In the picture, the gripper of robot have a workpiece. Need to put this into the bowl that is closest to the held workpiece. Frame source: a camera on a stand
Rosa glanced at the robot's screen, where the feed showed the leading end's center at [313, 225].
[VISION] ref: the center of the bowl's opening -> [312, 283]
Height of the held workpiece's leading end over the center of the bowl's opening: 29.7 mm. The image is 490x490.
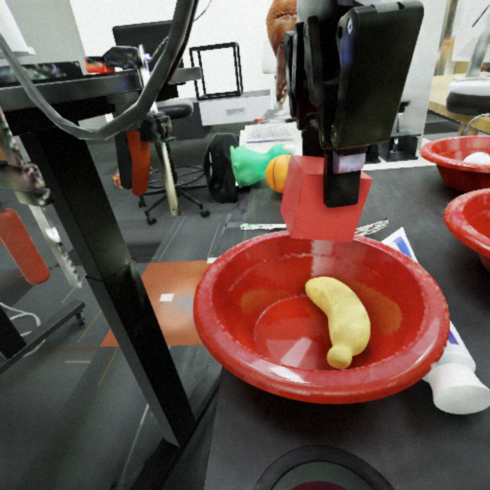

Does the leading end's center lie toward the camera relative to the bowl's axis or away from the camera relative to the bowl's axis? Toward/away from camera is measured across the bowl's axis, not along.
Away
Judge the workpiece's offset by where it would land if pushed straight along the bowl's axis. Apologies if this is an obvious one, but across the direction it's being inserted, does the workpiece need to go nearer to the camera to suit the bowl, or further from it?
nearer
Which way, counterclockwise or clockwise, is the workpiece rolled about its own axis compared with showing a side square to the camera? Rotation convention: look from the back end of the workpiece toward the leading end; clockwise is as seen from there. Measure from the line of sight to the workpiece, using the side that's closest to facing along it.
Counterclockwise
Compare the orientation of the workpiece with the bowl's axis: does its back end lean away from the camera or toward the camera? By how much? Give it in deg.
Away, 4°
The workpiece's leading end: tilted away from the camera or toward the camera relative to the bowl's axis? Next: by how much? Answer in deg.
Toward, 4°
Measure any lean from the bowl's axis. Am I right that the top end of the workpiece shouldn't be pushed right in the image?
Yes
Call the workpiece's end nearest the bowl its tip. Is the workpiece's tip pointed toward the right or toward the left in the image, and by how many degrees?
Toward the left, 13°
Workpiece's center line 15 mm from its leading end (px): [318, 208]
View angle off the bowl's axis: 52°
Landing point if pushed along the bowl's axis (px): [312, 257]
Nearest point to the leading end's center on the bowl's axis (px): [312, 249]
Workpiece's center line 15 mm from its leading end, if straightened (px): [313, 208]
